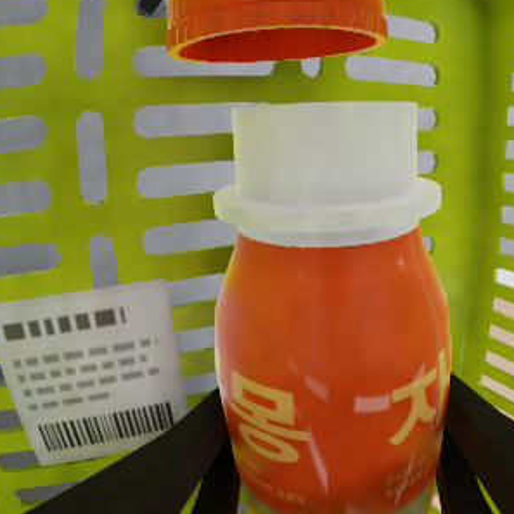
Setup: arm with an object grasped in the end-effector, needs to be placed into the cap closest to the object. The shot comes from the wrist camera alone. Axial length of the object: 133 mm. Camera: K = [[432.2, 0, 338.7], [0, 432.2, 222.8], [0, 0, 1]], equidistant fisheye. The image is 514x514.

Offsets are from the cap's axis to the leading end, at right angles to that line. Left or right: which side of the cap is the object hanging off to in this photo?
right
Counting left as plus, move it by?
8.0 mm
